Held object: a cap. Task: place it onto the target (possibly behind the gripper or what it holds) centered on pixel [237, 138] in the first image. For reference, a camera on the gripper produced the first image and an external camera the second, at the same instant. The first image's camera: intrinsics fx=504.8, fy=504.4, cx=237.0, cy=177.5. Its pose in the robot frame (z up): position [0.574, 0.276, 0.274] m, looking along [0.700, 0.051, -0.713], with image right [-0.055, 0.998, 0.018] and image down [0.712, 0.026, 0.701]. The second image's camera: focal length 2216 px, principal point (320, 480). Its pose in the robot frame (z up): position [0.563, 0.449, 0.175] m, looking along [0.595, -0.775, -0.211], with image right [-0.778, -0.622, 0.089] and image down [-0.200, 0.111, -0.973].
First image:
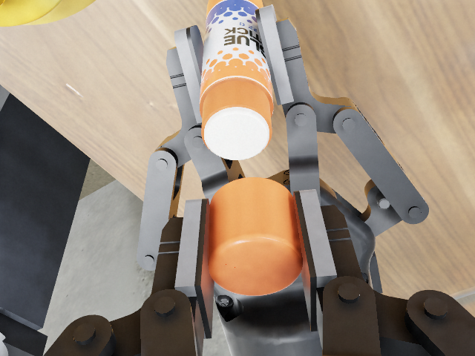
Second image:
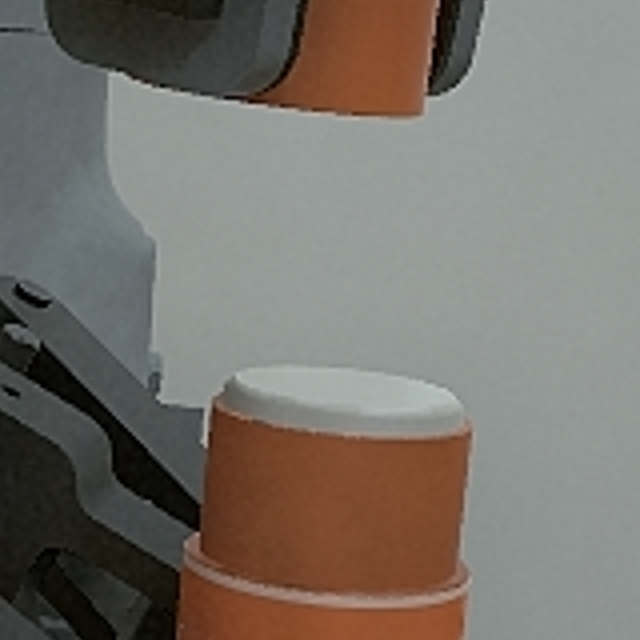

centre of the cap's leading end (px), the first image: (252, 208)
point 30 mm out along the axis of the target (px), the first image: (238, 201)
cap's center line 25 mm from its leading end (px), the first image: (255, 271)
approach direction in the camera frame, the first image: [-0.02, -0.70, 0.71]
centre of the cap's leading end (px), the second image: (275, 95)
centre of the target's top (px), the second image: (343, 385)
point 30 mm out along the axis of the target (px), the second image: (374, 61)
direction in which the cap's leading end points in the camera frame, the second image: [-0.13, 0.96, 0.24]
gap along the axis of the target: 26.1 mm
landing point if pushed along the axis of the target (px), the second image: (251, 375)
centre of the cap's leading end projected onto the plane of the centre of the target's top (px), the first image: (249, 154)

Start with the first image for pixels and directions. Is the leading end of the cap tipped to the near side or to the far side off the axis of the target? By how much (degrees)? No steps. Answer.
far side, 2.9°

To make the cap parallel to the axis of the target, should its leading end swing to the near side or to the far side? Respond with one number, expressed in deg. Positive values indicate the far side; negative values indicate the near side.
-2.9

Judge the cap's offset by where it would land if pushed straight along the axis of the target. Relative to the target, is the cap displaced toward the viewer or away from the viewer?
Away from the viewer

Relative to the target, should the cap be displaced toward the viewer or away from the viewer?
Toward the viewer

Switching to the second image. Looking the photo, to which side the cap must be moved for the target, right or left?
Right

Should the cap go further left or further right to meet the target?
right
